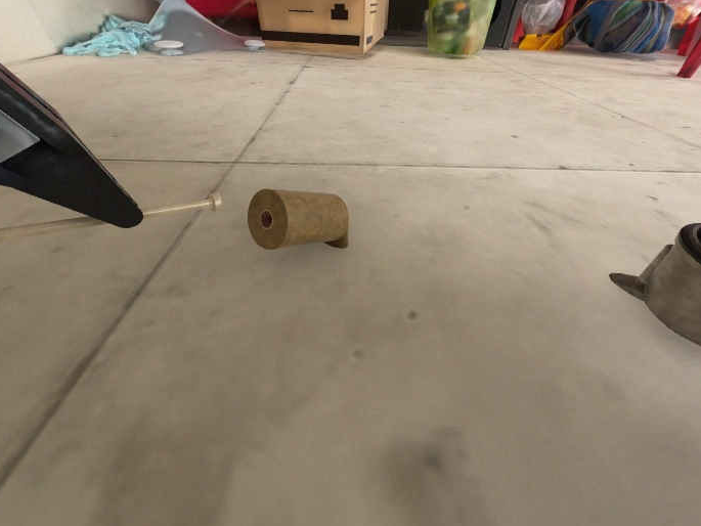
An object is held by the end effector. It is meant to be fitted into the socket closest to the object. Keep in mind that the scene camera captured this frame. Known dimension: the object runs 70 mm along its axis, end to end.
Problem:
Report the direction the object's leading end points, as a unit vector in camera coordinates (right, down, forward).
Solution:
[0.69, -0.24, 0.68]

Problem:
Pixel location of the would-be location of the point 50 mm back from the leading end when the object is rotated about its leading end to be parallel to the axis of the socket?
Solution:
(50, 197)

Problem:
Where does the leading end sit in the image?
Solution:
(220, 201)

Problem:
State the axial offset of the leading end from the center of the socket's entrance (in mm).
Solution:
22.9 mm

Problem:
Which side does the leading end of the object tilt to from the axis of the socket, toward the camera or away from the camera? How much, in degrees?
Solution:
toward, 13°

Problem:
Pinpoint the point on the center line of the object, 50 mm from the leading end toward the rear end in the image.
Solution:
(54, 226)

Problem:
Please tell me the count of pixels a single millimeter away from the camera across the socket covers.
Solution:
1.3

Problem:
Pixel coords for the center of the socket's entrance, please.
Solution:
(266, 219)

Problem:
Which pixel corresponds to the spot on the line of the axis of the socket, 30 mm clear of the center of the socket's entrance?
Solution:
(206, 221)
